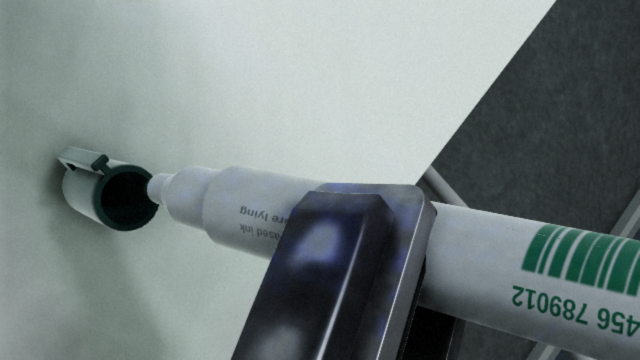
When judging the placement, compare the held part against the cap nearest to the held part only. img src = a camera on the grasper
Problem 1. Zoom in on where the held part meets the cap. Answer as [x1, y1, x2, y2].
[50, 60, 260, 270]
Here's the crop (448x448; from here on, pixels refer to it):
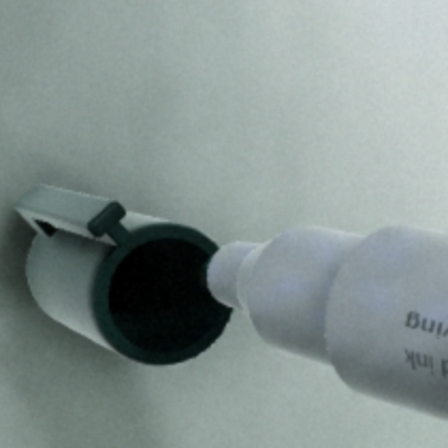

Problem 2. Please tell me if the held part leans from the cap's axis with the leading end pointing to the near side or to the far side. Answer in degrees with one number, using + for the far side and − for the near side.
-16.3
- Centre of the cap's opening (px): (167, 295)
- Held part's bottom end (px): (211, 267)
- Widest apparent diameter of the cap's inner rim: 118 px
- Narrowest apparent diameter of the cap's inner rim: 112 px
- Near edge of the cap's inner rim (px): (111, 277)
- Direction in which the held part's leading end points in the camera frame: [-0.76, -0.14, 0.63]
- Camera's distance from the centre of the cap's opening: 17.2 cm
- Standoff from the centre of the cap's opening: 13.2 mm
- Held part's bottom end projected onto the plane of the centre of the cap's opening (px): (173, 257)
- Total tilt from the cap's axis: 16.4°
